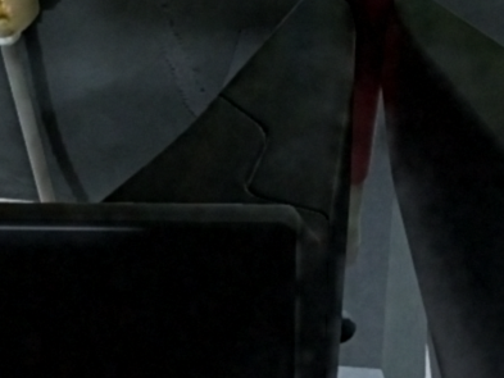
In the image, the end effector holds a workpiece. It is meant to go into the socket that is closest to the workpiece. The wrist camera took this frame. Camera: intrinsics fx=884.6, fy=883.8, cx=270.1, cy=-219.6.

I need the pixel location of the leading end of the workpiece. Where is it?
[343, 267]
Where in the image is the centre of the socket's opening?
[336, 325]
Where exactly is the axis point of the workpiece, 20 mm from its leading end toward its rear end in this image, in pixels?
[351, 186]
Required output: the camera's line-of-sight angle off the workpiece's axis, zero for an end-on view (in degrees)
29
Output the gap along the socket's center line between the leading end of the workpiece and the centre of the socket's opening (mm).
14
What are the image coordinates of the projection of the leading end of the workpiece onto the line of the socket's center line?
[320, 270]
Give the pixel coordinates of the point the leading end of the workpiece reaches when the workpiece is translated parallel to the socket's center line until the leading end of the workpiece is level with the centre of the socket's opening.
[358, 323]
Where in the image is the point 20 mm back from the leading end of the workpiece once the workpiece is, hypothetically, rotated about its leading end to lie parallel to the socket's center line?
[317, 175]
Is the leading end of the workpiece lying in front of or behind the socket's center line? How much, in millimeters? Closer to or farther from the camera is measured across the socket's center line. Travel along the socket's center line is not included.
1 mm in front
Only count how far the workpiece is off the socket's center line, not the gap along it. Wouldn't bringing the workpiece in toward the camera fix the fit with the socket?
No
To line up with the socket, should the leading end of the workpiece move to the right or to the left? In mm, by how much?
3 mm left
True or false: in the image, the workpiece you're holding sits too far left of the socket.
False
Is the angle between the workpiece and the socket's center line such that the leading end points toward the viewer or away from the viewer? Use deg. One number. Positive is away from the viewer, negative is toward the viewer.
8
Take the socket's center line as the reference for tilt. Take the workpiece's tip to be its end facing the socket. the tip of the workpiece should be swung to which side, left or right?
right
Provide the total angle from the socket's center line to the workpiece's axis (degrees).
14
